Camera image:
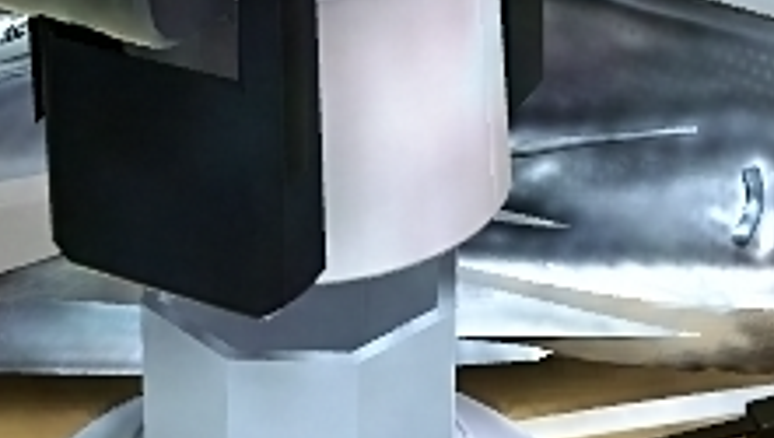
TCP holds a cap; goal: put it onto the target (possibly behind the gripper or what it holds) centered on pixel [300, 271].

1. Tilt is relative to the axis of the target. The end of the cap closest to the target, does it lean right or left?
It leans right.
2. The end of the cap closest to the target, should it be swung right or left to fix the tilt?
It should be swung left.
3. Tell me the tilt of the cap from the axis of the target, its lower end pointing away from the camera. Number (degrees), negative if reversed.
-6
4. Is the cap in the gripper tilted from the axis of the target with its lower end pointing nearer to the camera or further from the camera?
Nearer
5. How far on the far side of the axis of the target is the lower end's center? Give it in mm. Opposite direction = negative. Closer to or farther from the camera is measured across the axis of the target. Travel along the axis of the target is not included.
4.9
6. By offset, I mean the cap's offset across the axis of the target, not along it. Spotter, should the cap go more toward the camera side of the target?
Yes
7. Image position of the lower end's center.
(313, 192)
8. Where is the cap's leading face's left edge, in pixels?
(115, 206)
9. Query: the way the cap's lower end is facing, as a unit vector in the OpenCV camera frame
[0.08, 0.89, 0.46]
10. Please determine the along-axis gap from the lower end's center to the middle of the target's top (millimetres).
4.4 mm
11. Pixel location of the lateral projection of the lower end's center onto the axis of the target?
(300, 225)
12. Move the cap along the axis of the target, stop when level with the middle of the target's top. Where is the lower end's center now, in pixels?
(313, 237)
